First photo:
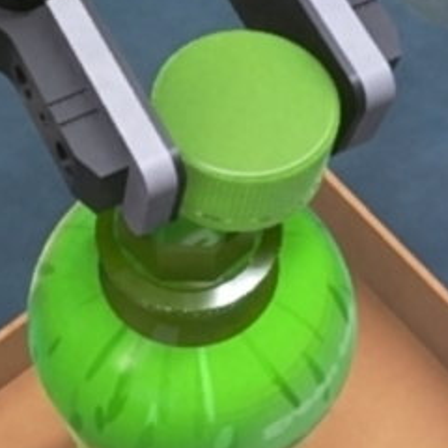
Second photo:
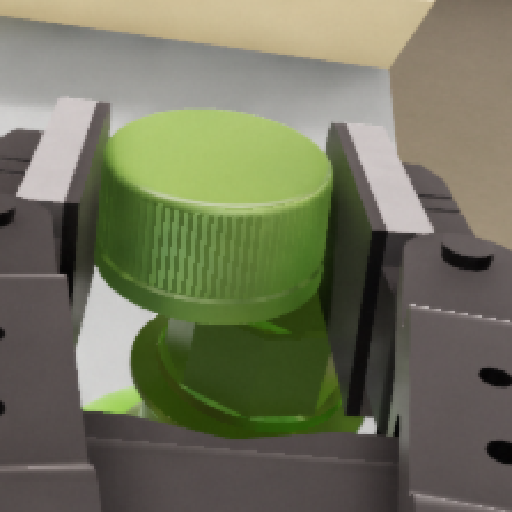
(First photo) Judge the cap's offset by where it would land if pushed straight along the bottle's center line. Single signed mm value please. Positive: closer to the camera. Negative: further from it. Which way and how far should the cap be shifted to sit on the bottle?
5.7
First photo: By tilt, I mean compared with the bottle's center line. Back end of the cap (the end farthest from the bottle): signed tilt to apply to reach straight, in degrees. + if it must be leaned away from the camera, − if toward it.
-3°
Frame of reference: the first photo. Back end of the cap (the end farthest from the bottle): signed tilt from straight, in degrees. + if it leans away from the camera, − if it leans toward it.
3°
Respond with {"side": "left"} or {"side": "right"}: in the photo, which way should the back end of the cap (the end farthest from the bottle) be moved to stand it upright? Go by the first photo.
{"side": "left"}
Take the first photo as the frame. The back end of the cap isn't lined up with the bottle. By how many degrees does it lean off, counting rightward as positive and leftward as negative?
+5°
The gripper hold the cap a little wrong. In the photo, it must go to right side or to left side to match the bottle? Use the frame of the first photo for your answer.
Left side
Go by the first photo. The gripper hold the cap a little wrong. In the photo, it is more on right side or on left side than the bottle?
Right side
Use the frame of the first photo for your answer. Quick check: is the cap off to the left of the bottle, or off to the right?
It's off to the right.
